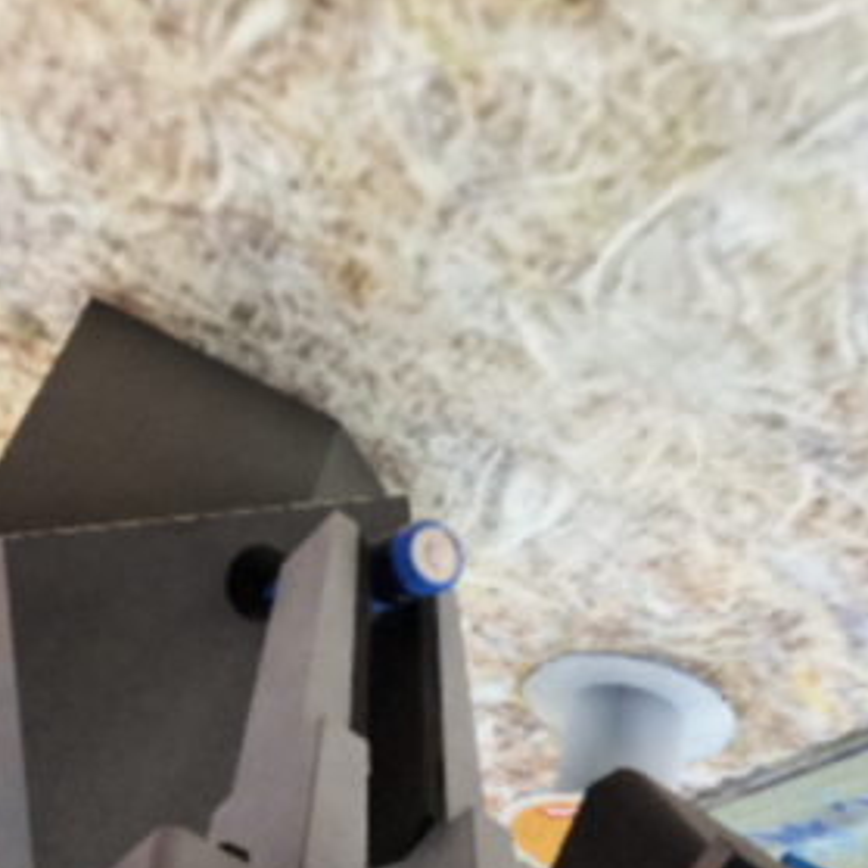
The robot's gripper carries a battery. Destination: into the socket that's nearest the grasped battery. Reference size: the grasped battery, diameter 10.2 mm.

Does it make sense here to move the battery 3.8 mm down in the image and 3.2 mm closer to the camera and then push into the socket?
No. That move goes the wrong way. Swing the battery's tail end 12 degrees down in the image and 2 degrees closer to the camera, pivoting on its leading end. Shift the battery 3.8 mm up in the image and 3.2 mm closer to the camera. Then slide it straight in.
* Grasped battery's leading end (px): (288, 607)
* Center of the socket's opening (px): (261, 583)
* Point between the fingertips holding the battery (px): (369, 582)
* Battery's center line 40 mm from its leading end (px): (428, 557)
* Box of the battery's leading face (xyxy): [261, 577, 314, 638]
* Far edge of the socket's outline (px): (296, 585)
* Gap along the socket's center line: 4.1 mm
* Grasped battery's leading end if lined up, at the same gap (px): (272, 584)
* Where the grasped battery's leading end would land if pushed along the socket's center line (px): (277, 607)
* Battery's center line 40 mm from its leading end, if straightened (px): (420, 616)
